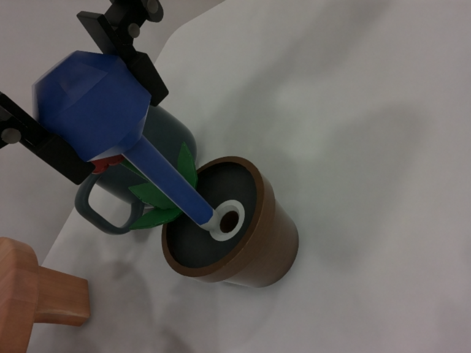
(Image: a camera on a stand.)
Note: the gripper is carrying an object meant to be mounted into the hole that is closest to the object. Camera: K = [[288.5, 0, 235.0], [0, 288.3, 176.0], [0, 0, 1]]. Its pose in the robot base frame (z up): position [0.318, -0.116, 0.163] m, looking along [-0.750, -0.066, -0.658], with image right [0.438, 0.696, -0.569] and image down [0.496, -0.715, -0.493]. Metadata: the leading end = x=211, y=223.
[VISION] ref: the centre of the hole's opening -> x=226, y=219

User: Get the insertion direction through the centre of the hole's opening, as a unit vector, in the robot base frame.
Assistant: [0.00, 0.00, -1.00]
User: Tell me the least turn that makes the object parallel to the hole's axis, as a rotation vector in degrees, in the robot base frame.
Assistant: [9, 3, 0]
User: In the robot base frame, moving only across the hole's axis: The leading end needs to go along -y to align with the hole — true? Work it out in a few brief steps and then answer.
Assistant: Move down in the image ≈ -5.2 mm, along [0.30, -0.95, 0.00]
Move farther from the camera ≈ -3.5 mm, along [-0.95, -0.30, 0.00]
y: -5.2 × -0.95 + -3.5 × -0.3 = 6.0 mm
=> No
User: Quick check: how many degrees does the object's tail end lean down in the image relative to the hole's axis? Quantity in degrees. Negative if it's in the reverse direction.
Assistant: -9
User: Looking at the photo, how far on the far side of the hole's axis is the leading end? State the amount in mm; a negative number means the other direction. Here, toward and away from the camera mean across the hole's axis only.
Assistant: 3.5
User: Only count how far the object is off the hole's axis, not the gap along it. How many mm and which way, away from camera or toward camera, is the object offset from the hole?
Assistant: 3.5 mm away from the camera.
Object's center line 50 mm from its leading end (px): x=143, y=155
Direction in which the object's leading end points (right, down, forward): [0.48, 0.62, 0.62]
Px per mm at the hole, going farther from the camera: 1.4
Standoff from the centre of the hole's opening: 3.7 mm
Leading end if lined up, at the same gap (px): x=221, y=216
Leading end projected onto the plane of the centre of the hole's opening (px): x=216, y=225
